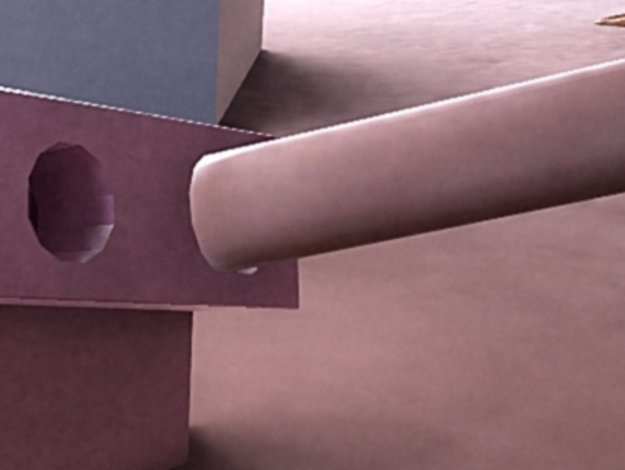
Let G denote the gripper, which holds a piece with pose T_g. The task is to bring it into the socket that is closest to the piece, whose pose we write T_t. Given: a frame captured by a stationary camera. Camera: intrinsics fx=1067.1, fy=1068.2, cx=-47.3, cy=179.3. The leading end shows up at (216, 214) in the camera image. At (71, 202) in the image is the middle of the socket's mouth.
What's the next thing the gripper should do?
Swing the piece's rear end 17° to the near side, pivoting on its leading end. Shift the piece 3.3 mm toward the top of the picture. Then guide it straight in.
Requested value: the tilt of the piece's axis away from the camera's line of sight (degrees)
65
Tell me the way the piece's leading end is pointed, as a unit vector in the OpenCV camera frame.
[-0.77, 0.16, 0.61]
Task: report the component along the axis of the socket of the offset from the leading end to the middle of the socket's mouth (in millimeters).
21.7
